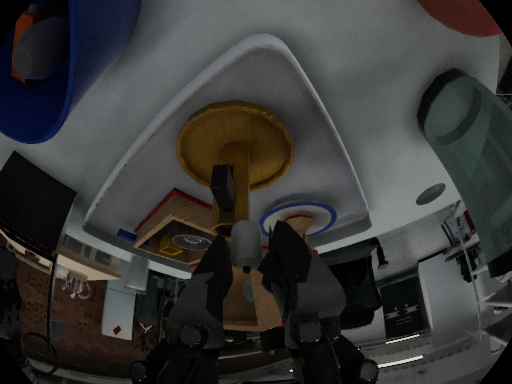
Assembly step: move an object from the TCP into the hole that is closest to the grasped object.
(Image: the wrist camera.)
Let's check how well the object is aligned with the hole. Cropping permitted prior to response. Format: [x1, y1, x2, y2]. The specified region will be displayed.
[170, 190, 290, 310]
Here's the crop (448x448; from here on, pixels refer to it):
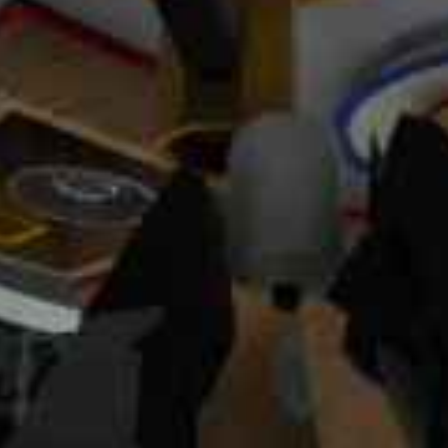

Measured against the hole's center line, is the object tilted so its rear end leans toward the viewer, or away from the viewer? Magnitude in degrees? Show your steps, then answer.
If it were straight, the object would be seen about 64° from end-on
It's seen about 59° from end-on
Its rear end leans 64 - 59 = 5° toward the viewer, so its leading end points away from the viewer
So: 5 degrees toward

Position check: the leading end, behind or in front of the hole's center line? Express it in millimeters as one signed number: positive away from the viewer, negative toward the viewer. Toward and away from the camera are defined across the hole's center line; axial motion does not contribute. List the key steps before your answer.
Leading end at (287, 136), hole at (224, 156)
Gap along the axis ≈ 1.6 mm
Pushed straight in, it lands at (287, 127)
Its miss has a component of 31.1 px toward the viewer
Scale that way ≈ 2.74 px/mm
Offset = 31.1 / 2.74 = 11.4 mm
So: -11.4

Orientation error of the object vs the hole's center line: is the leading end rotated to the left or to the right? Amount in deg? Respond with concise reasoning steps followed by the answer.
Leading end at (287, 136)
20 mm back along its center line: (286, 260)
If it were straight, that would be at (287, 264)
The difference has a component of 1.7 px to the left
At about 7.26 px/mm, that's 1.7 / 7.26 = 0.2 mm
Its rear end leans asin(0.2 / 20) = 1° that way, so its leading end points to the right
So: 1 degree right

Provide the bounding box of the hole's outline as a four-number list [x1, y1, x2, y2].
[166, 130, 283, 179]

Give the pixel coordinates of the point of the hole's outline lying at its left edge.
(166, 154)

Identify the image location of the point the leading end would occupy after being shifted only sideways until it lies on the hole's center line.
(224, 165)
